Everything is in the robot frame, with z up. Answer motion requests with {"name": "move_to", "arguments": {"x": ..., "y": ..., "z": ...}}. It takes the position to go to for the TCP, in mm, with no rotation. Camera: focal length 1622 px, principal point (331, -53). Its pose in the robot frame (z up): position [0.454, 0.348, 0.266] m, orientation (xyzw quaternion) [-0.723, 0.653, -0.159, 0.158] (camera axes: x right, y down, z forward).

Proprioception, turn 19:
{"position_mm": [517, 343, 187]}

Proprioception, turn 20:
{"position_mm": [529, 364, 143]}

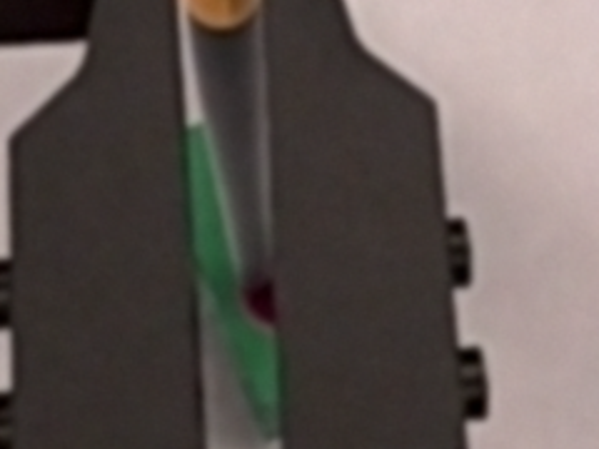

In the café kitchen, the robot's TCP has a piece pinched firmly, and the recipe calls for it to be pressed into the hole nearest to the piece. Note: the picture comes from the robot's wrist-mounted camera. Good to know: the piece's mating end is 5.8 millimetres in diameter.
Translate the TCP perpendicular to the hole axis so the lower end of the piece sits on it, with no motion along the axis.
{"name": "move_to", "arguments": {"x": 527, "y": 359, "z": 143}}
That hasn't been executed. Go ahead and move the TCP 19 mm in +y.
{"name": "move_to", "arguments": {"x": 529, "y": 383, "z": 143}}
